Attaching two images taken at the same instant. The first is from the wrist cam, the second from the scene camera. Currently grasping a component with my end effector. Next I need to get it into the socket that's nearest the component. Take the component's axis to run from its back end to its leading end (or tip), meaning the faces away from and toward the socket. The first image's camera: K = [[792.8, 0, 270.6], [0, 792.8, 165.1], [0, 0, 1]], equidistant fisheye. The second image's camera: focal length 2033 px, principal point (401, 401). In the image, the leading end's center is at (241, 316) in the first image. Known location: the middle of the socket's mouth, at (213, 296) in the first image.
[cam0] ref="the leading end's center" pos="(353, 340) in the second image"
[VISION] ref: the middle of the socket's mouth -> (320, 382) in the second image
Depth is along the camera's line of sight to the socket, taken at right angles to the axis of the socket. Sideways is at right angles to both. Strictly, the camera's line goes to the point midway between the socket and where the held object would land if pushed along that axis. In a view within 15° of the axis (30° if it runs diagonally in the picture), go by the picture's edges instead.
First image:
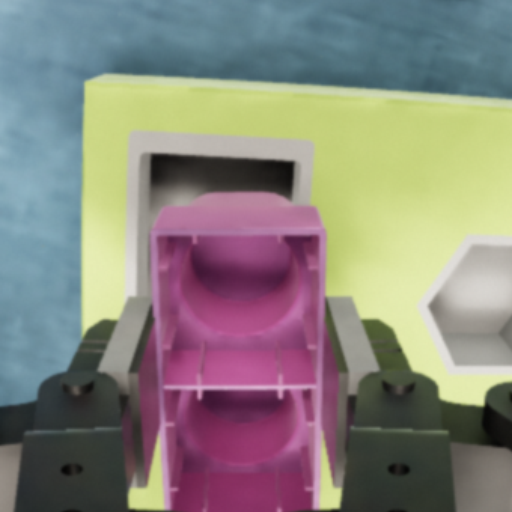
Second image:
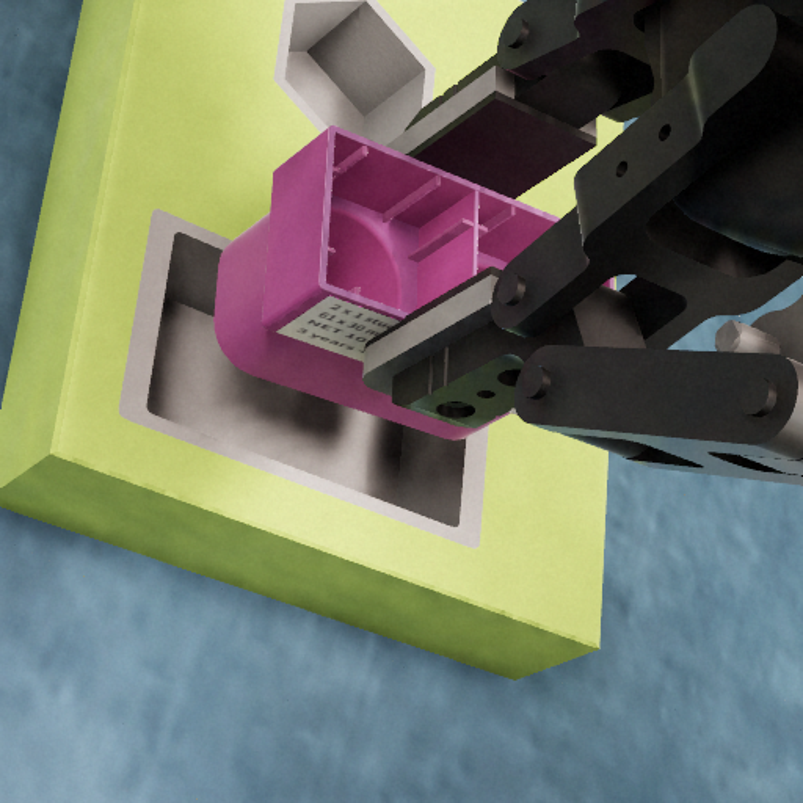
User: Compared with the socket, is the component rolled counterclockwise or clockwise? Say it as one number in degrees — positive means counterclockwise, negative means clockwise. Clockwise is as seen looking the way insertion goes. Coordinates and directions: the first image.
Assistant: +4

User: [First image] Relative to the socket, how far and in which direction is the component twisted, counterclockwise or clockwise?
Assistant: It's twisted 4° counterclockwise.

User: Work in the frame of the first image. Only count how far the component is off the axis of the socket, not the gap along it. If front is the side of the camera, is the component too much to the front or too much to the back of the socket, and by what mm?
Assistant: Too much to the back, 2 mm.

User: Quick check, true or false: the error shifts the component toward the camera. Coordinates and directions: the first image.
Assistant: False
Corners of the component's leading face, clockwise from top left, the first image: (178, 191), (303, 191), (299, 427), (186, 427)
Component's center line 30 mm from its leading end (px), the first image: (240, 370)
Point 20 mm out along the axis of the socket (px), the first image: (209, 327)
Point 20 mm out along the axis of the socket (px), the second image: (381, 344)
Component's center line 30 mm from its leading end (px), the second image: (449, 279)
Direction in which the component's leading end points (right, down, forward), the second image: [-0.57, 0.33, 0.75]
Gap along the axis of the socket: 7 mm
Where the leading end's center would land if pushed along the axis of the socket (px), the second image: (332, 353)
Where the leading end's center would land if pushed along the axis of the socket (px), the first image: (242, 306)

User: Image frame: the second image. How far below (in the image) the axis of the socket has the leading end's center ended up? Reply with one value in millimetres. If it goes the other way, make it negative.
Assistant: -3
